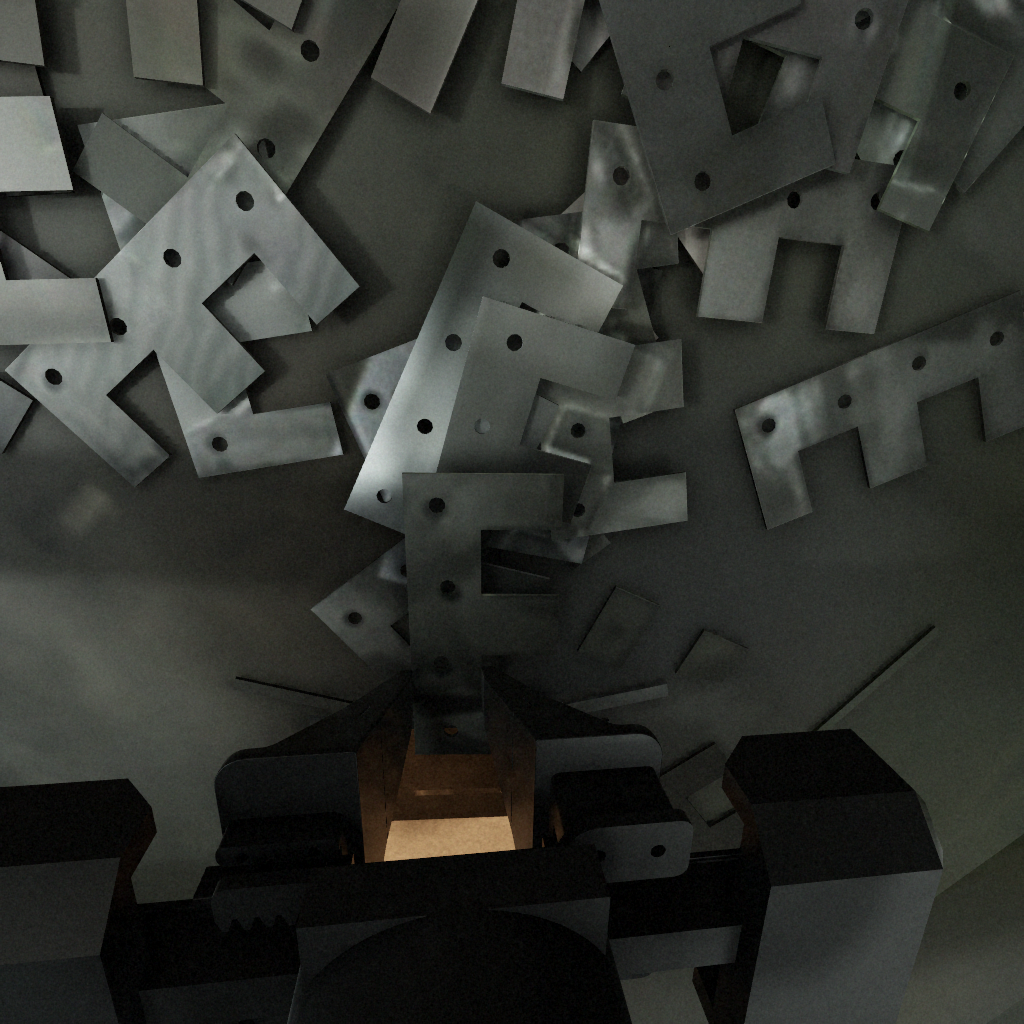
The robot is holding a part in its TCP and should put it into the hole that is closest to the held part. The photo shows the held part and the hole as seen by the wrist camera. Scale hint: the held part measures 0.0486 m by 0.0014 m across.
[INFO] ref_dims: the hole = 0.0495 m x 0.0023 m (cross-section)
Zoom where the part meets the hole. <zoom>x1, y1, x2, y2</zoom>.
<zoom>310, 400, 760, 850</zoom>
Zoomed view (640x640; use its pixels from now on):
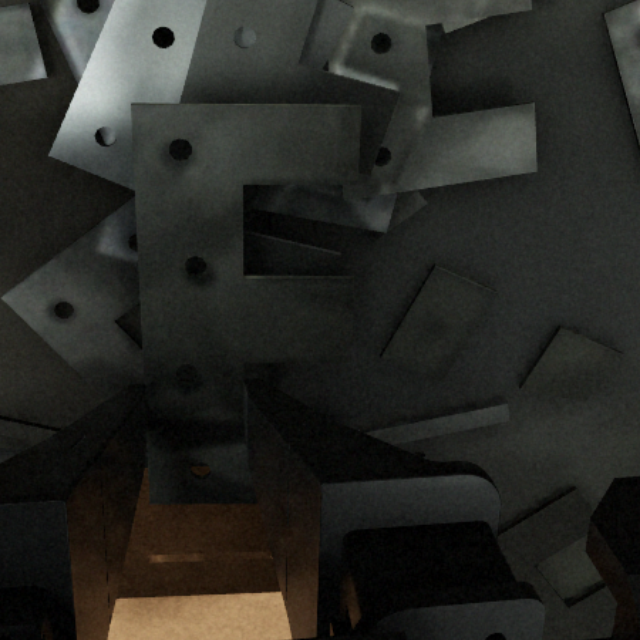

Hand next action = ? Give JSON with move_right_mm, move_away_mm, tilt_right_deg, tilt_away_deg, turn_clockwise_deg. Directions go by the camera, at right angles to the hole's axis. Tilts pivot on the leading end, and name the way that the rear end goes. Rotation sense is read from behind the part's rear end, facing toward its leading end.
{"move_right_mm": 0.4, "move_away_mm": -5.5, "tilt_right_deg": 1, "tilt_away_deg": -1, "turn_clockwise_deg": -3}

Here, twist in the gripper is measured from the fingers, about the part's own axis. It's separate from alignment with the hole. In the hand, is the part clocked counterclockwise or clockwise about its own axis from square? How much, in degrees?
5.8° clockwise
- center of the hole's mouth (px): [248, 555]
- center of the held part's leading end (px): [247, 502]
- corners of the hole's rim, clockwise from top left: [148, 555], [346, 548], [348, 555], [147, 562]
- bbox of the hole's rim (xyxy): [147, 548, 348, 562]
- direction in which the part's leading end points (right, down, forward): [-0.01, 0.95, 0.30]
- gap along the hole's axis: 11 mm
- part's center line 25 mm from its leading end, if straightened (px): [249, 417]
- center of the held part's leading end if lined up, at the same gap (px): [249, 518]
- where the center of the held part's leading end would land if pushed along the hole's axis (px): [247, 538]
